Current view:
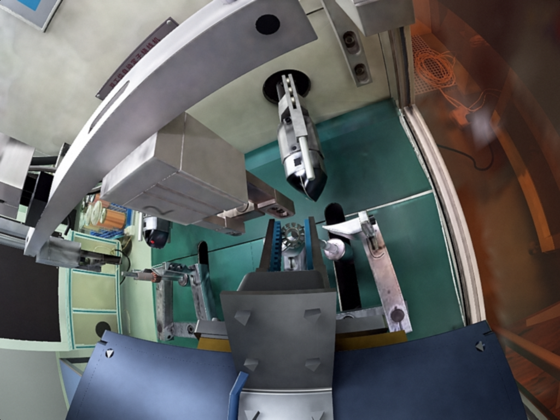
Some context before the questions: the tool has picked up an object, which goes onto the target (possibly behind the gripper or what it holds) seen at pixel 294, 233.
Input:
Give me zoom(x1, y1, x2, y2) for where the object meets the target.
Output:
zoom(230, 180, 330, 280)
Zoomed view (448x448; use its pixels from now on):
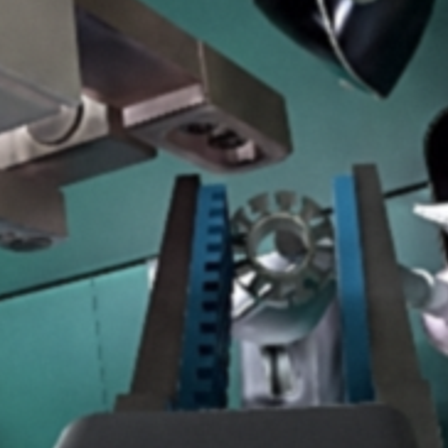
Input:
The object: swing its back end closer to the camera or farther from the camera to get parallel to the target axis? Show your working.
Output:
Leading end at (282, 255)
10 mm back along its center line: (280, 246)
If it were straight, that would be at (256, 245)
The difference has a component of 20.7 px closer to the camera
At about 5.78 px/mm, that's 20.7 / 5.78 = 3.6 mm
Its back end leans asin(3.6 / 10) = 21° that way, so its leading end points farther from the camera
Final answer: farther
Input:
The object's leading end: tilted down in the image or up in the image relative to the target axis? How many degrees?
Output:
7° down
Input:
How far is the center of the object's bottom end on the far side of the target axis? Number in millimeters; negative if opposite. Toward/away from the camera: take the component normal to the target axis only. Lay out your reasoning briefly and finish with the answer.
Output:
Leading end at (282, 255), target at (290, 237)
Gap along the axis ≈ 5.0 mm
Pushed straight on, it lands at (294, 259)
Its miss has a component of 12.1 px closer to the camera
Scale that way ≈ 5.38 px/mm
Offset = 12.1 / 5.38 = 2.2 mm
Final answer: -2.2
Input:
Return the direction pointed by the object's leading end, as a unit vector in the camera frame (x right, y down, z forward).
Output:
[0.08, 0.25, 0.96]
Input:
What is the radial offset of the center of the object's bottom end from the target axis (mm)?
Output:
3.9
